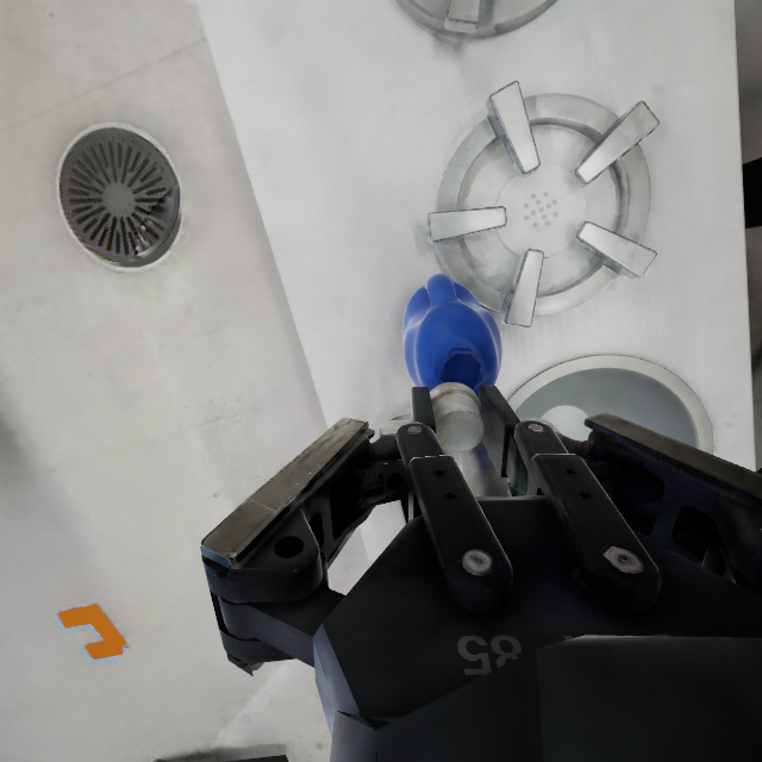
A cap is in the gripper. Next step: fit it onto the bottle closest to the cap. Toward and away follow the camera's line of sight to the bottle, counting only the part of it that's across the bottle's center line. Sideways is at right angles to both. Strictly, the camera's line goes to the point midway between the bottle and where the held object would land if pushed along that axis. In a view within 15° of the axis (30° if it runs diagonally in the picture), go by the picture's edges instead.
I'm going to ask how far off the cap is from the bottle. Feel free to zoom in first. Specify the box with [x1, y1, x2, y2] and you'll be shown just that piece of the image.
[360, 330, 530, 500]
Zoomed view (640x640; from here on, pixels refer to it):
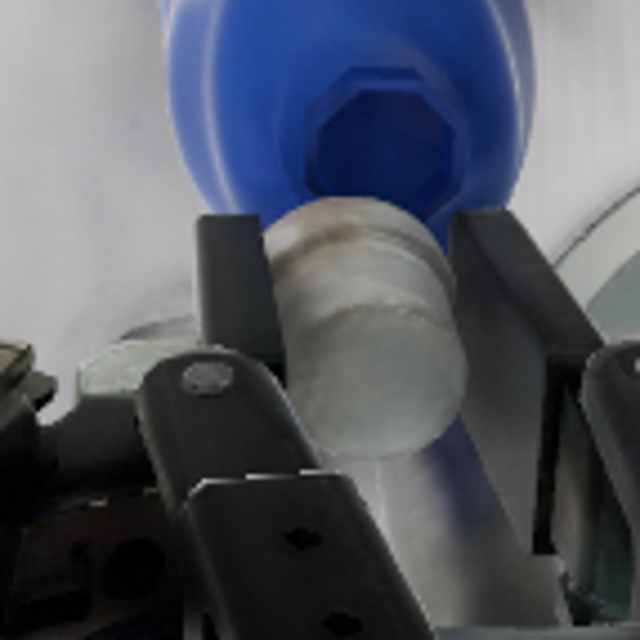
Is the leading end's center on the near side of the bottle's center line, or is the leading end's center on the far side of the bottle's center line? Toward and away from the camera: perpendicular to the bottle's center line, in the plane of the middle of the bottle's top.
Far side
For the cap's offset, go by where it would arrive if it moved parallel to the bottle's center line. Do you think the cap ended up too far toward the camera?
No
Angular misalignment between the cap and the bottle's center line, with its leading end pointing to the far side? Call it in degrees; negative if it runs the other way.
-6
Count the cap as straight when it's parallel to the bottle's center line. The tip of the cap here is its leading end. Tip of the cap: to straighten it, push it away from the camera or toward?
Away
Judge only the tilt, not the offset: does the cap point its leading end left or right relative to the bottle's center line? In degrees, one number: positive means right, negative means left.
-1
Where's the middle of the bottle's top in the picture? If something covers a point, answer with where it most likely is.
[386, 157]
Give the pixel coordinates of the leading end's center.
[342, 292]
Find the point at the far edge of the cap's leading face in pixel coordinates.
[377, 379]
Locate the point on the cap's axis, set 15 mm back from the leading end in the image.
[362, 347]
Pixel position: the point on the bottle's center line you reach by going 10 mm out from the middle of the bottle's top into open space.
[397, 177]
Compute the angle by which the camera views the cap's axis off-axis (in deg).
25
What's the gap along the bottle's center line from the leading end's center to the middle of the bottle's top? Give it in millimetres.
3 mm
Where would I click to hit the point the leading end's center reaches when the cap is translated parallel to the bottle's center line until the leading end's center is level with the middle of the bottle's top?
[340, 283]
